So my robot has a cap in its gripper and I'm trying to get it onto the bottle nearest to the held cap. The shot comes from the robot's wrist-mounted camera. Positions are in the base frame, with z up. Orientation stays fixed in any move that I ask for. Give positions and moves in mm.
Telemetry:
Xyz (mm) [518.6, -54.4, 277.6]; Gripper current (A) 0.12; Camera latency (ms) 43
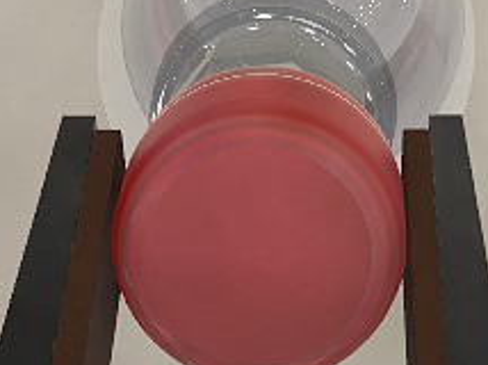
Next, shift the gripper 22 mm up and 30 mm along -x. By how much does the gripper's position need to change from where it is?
[-30.0, 0.0, 22.0]
